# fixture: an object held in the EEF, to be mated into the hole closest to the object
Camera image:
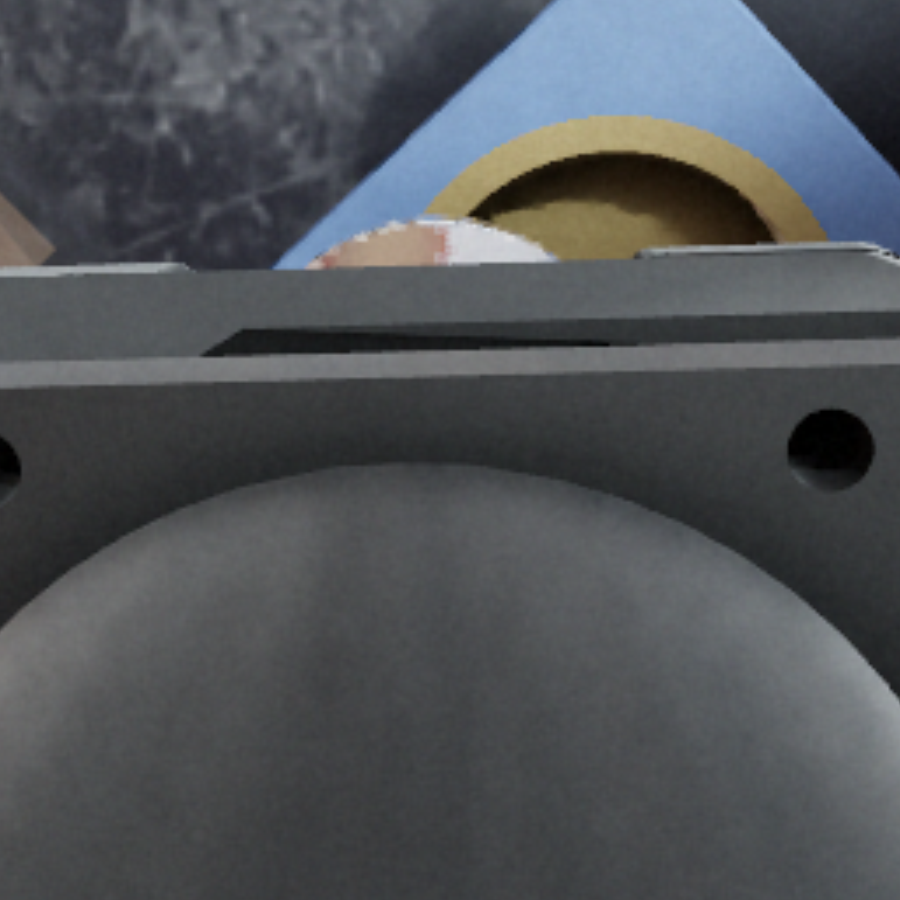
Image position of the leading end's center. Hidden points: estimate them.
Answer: (436, 409)

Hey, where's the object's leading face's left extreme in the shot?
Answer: (243, 405)

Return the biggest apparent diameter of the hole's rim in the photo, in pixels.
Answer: 404 px

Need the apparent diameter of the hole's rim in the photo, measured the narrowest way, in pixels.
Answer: 387 px

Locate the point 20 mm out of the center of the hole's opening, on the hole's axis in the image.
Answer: (625, 384)

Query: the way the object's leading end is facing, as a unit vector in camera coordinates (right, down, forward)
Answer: [0.06, -0.09, 0.99]

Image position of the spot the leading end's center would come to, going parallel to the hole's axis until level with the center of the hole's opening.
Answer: (440, 377)

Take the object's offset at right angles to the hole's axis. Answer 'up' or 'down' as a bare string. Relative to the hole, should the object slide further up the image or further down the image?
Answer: up

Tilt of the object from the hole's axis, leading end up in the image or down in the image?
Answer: down

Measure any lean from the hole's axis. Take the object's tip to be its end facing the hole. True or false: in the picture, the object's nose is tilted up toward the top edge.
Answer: False
